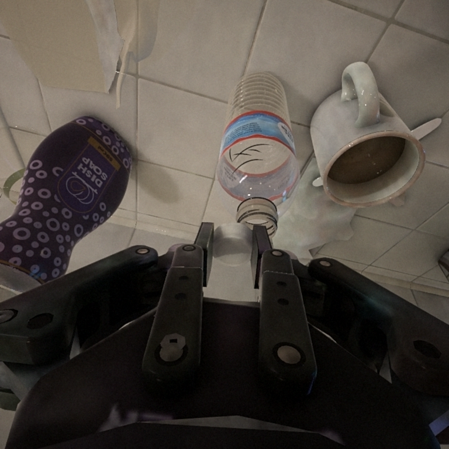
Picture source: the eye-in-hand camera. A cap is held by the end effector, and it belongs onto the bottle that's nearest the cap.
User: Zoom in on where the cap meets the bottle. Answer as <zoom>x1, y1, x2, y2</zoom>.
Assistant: <zoom>160, 150, 300, 290</zoom>
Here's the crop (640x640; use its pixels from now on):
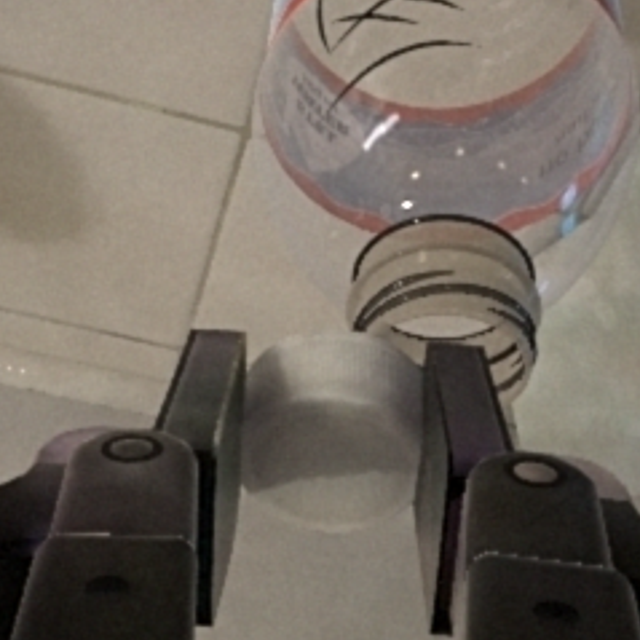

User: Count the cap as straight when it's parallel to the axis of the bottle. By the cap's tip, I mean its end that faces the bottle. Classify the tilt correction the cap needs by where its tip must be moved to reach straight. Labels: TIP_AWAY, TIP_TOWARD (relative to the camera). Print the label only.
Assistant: TIP_TOWARD

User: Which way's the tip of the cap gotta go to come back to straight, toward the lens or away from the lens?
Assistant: Toward
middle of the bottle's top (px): x=442, y=371
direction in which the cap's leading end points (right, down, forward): [0.08, -0.65, 0.76]
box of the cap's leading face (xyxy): [241, 328, 431, 467]

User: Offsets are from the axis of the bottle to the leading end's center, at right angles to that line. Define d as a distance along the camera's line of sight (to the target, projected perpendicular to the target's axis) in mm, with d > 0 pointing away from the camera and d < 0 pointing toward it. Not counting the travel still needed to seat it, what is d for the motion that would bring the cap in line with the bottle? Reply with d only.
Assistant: -1

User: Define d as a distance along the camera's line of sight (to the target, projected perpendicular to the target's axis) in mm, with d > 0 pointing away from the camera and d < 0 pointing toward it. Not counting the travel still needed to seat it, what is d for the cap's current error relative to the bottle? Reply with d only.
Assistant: 1
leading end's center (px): x=336, y=401
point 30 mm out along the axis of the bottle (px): x=443, y=561
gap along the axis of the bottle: 5 mm
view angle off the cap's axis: 43°
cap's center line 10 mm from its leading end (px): x=332, y=454
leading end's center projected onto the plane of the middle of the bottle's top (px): x=338, y=373
